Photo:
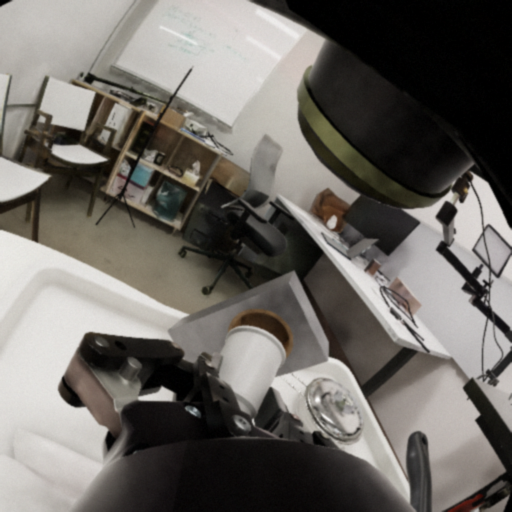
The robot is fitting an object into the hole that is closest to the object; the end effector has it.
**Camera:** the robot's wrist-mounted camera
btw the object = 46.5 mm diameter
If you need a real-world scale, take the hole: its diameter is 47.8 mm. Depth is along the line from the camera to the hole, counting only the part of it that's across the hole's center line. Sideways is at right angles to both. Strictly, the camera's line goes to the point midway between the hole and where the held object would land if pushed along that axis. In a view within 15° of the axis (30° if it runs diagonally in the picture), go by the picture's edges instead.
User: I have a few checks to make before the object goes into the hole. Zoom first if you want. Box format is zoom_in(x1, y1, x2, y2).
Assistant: zoom_in(210, 300, 330, 420)
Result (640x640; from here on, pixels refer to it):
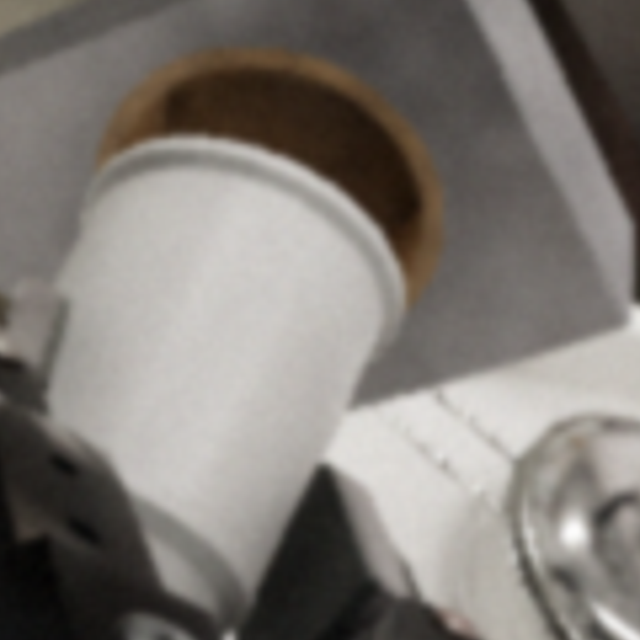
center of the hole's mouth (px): (265, 209)
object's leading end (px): (242, 261)
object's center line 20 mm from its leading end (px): (189, 367)
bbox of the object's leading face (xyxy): [89, 134, 405, 370]
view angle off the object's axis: 51.3°
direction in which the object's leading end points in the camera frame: [0.34, -0.44, 0.83]
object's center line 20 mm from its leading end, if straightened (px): (202, 342)
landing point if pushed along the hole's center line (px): (274, 195)
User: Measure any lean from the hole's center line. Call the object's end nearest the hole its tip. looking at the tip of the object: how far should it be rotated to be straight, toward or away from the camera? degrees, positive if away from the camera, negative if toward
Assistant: +15.8°
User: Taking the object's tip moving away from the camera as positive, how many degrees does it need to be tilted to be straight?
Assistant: 15.8°
